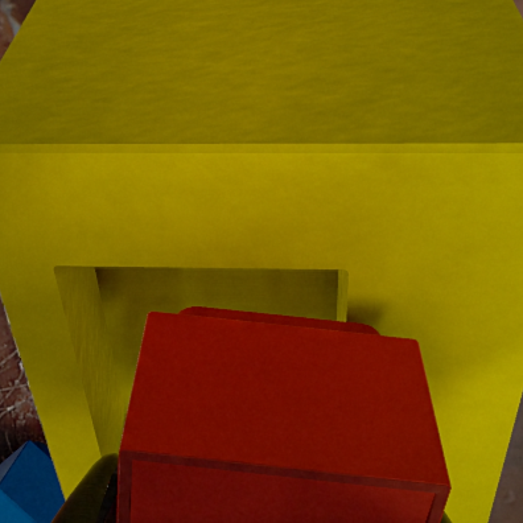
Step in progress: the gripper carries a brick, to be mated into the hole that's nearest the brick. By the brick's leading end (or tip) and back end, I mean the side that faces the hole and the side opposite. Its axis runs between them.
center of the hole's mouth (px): (211, 398)
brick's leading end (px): (262, 429)
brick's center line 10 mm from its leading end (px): (261, 496)
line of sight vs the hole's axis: 55.8°
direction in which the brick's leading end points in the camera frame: [0.06, -0.46, 0.89]
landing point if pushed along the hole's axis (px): (263, 401)
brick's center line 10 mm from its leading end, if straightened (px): (260, 502)
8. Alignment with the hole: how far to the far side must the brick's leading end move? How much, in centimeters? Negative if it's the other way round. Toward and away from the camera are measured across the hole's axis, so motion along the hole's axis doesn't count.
0.03
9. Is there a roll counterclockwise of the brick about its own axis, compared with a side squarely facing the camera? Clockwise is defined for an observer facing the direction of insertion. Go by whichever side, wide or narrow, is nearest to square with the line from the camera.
no
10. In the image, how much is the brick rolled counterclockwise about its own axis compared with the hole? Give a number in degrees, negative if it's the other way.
-7.4
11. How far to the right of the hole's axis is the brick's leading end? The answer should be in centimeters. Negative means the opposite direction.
0.73
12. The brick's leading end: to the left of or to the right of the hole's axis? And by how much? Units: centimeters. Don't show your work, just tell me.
right, 0.73 cm
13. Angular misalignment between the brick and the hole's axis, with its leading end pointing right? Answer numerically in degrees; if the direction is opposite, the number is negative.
-0.3
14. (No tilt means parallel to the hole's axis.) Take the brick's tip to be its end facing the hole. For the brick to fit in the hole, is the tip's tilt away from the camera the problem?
Yes
